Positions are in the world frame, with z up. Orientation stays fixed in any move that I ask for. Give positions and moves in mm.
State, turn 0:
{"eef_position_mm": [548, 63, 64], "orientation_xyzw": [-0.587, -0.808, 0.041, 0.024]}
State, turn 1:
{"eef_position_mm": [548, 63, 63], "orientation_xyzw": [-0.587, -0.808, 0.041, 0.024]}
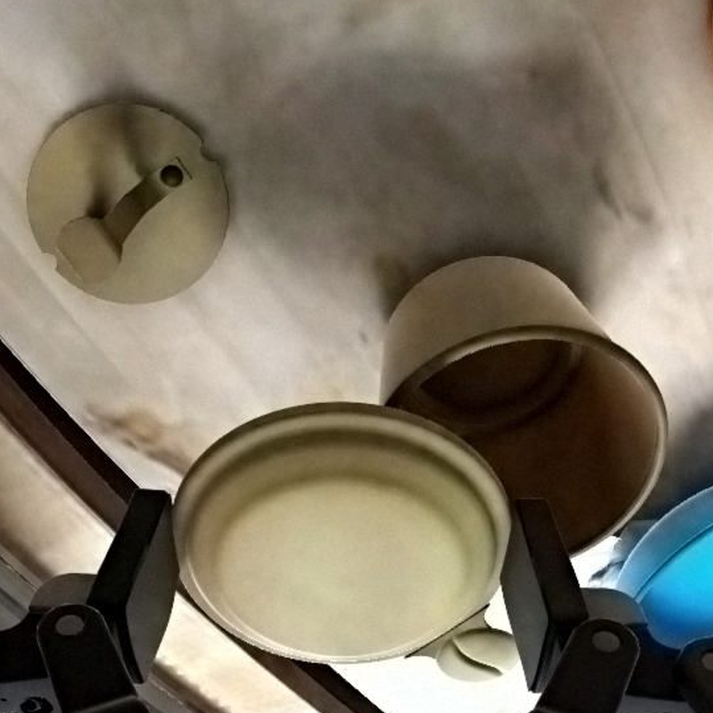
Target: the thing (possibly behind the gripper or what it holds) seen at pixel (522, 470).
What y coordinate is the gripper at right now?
63 mm
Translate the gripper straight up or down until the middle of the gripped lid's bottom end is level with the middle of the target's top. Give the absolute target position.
[548, 63, 52]
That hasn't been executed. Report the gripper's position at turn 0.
[548, 63, 64]
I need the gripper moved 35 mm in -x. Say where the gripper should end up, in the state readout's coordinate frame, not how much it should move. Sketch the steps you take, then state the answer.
Now at [548, 63, 63]
Move by [-35, 0, 0]
x: 548 - 35 = 513
y: 63 + 0 = 63
z: 63 + 0 = 63
Final answer: [513, 63, 63]
